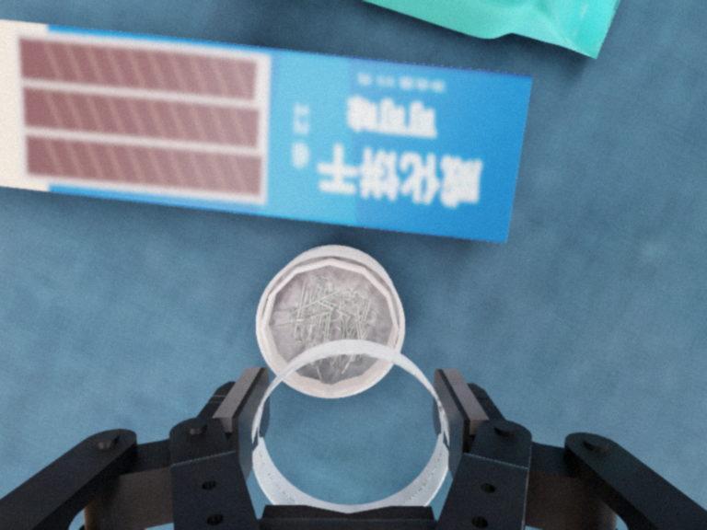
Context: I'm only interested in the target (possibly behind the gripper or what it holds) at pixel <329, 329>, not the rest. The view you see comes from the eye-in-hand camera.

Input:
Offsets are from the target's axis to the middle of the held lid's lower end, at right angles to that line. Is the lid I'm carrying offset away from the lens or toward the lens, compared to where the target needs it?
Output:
It's offset away from the lens.

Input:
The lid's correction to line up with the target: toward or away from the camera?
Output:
Toward
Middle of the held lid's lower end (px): [350, 424]
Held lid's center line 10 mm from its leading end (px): [350, 442]
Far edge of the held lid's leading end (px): [343, 504]
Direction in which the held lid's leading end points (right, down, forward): [0.00, -0.16, 0.99]
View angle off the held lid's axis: 29.0 degrees
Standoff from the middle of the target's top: 2.37 cm
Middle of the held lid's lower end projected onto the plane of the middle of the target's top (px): [351, 394]
